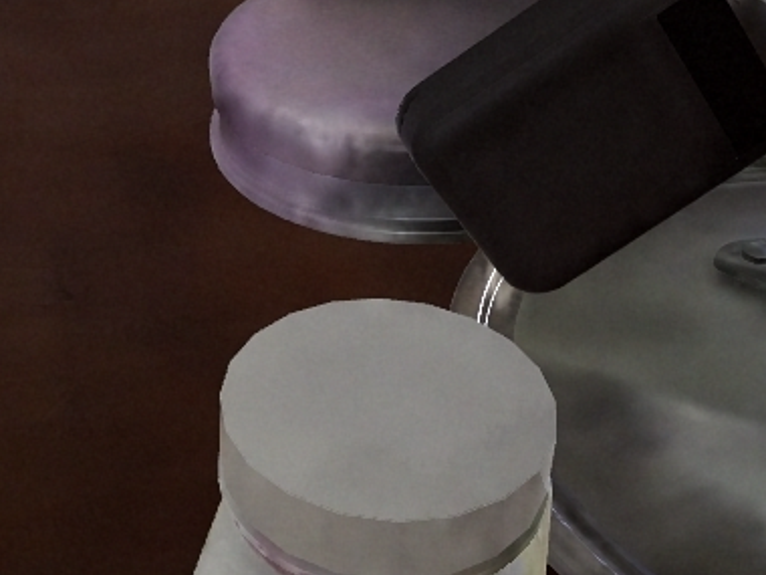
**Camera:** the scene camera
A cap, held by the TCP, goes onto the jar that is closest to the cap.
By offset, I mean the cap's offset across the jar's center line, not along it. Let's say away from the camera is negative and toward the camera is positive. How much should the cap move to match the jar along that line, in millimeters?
+0.9 mm
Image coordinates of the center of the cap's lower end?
(427, 125)
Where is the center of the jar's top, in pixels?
(387, 397)
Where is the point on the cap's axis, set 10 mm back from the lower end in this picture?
(425, 35)
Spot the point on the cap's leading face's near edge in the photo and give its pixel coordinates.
(418, 248)
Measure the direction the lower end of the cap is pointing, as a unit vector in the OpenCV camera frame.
[0.07, 0.86, 0.51]
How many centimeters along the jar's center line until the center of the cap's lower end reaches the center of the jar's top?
3.54 cm
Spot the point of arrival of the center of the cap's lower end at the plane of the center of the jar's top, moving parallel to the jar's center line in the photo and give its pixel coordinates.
(403, 394)
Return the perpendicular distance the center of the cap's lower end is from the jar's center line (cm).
0.20 cm
